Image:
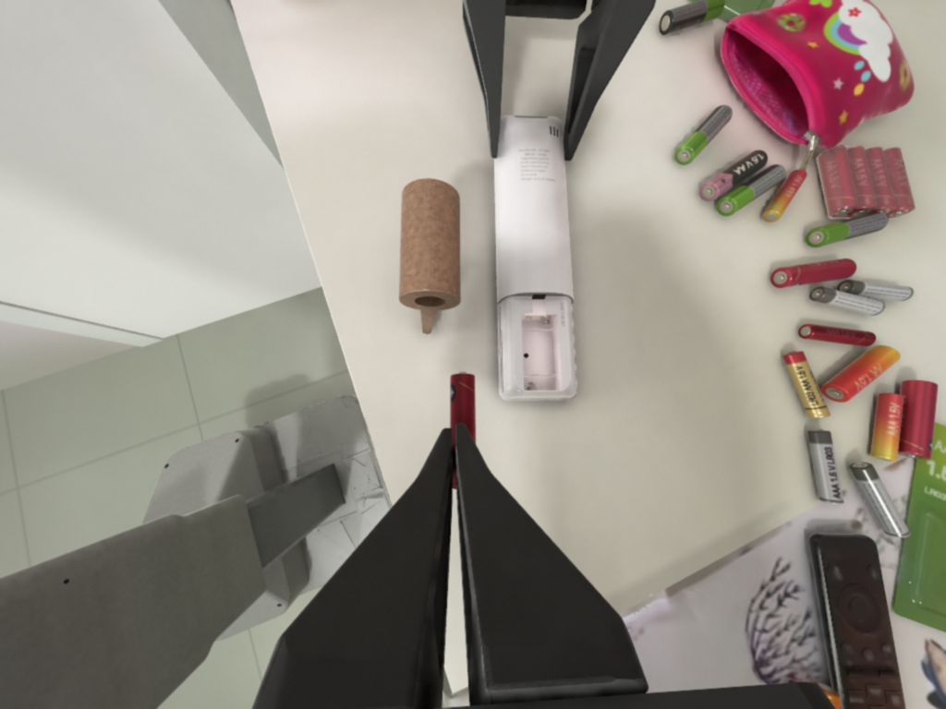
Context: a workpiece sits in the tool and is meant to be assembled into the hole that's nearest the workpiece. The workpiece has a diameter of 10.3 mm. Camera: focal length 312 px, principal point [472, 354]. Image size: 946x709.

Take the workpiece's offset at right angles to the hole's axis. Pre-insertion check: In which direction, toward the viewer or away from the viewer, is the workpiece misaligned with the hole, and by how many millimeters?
Toward the viewer, 8 mm
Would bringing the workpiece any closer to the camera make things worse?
Yes
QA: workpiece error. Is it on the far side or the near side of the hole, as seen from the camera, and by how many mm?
Near side, 8 mm
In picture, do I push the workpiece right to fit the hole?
No
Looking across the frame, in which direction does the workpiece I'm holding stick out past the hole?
To the right.
